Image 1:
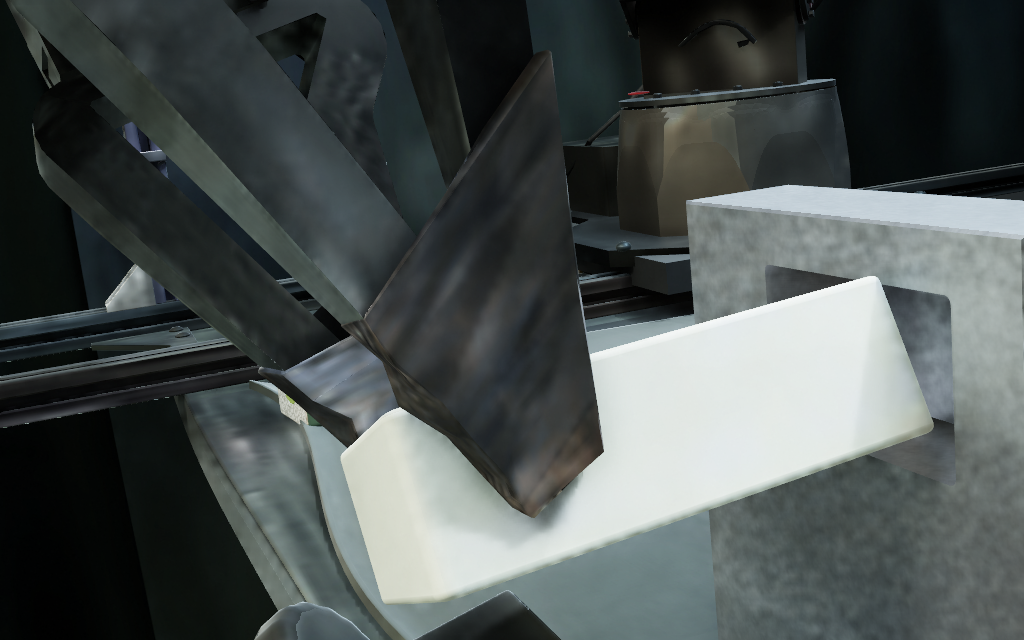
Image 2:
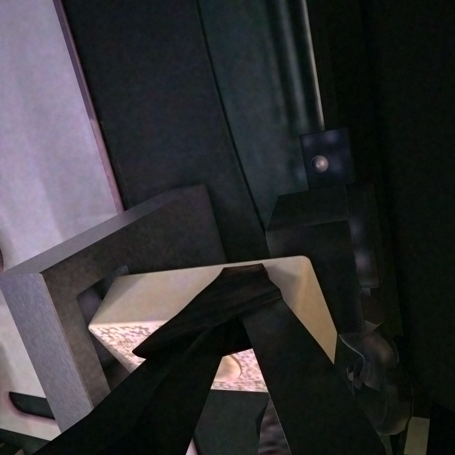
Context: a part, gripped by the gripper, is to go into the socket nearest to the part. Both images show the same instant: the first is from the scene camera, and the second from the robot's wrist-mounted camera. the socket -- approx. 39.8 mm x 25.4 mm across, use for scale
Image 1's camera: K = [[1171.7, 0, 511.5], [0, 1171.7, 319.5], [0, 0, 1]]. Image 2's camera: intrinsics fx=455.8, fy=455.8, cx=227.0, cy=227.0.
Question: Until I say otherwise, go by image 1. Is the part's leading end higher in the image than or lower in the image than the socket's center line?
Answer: lower

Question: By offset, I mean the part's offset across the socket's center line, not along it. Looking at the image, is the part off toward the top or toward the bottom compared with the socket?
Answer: It's off toward the bottom of the image.

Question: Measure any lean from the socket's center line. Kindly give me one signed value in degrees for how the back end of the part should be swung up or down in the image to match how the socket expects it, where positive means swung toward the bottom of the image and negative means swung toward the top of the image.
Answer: -4°

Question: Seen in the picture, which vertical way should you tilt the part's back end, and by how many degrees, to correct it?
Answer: Up, 4°

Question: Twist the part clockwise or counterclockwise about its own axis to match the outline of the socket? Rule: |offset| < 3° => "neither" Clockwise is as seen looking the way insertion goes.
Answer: clockwise

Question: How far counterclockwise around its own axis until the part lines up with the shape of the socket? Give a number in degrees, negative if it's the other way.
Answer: -23

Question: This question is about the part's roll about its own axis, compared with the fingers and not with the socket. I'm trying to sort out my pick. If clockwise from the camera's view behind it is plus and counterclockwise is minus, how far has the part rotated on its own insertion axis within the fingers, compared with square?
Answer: -8°

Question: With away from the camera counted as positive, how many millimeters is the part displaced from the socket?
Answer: 2.0 mm
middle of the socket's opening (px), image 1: (851, 365)
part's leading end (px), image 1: (836, 376)
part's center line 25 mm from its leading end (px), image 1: (690, 422)
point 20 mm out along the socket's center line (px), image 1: (733, 392)
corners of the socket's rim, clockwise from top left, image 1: (764, 263), (950, 296), (956, 488), (774, 419)
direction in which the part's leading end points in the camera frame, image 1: [0.90, -0.23, 0.38]
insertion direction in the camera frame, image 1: [0.92, -0.17, 0.36]
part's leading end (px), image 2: (127, 331)
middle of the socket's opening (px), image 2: (120, 330)
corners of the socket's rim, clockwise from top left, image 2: (75, 296), (125, 263), (157, 358), (114, 401)
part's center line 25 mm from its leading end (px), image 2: (187, 329)
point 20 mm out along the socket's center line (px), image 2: (165, 331)
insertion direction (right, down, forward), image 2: [-0.86, 0.09, 0.50]
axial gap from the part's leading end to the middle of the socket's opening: 1.5 mm
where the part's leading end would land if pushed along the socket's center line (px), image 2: (124, 331)
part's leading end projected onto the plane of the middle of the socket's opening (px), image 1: (844, 374)
